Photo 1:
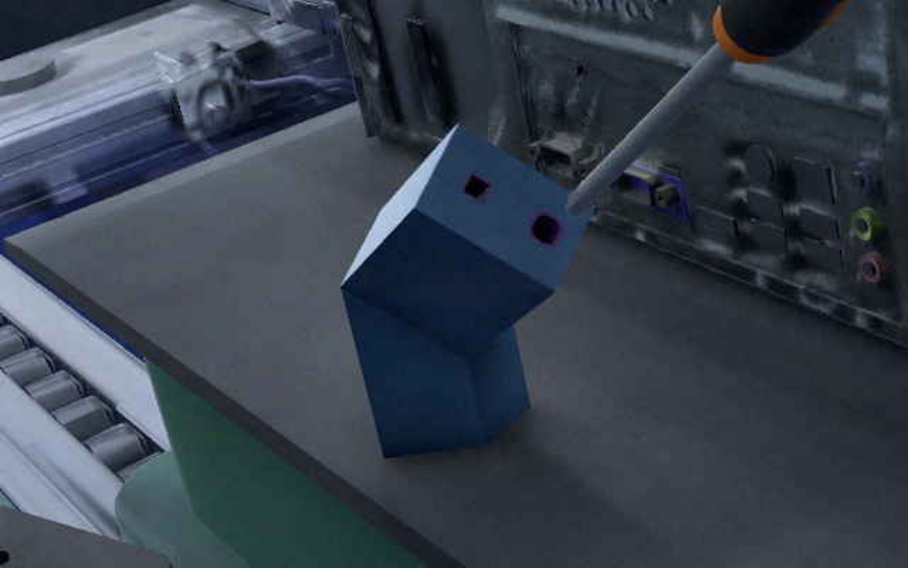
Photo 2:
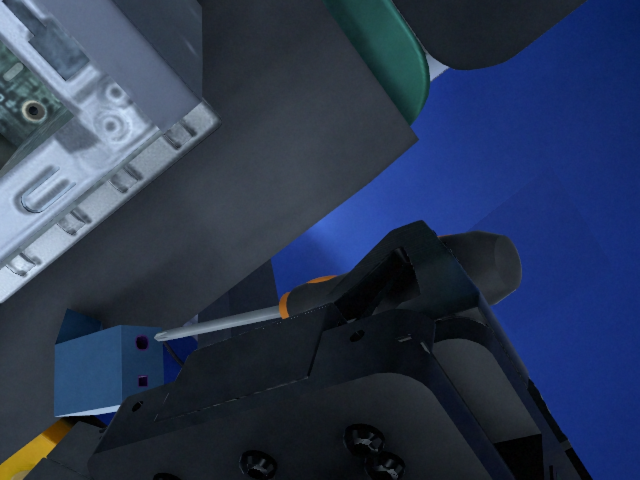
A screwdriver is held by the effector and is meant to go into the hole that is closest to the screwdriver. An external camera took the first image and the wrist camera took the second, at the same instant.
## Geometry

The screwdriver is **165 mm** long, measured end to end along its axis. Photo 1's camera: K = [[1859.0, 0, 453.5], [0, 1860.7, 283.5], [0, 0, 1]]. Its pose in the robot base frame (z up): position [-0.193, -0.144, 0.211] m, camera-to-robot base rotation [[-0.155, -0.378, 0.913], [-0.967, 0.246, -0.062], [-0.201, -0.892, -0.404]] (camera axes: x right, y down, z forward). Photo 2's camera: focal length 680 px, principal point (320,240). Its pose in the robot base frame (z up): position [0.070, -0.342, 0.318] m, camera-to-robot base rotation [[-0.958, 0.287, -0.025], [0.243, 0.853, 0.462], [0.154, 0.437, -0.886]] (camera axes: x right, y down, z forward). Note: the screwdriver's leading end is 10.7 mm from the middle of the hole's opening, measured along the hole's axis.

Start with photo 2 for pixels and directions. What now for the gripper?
It's lined up and straight, so slide it straight in.
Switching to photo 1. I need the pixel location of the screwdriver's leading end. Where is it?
(569,210)
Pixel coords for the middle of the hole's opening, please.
(546,229)
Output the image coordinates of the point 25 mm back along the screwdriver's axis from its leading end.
(616,163)
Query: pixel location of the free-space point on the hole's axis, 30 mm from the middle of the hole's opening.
(604,179)
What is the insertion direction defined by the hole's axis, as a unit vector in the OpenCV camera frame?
[-0.32, 0.28, 0.91]
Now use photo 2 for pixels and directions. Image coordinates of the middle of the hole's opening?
(142,342)
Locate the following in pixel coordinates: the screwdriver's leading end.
(155,337)
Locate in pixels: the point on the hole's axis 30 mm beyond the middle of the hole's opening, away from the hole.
(185,330)
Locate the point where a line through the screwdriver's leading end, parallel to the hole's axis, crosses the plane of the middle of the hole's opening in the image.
(140,341)
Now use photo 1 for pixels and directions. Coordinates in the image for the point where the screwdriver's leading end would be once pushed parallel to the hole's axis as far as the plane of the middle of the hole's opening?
(549,227)
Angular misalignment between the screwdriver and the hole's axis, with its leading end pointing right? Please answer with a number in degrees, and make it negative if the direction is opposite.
2
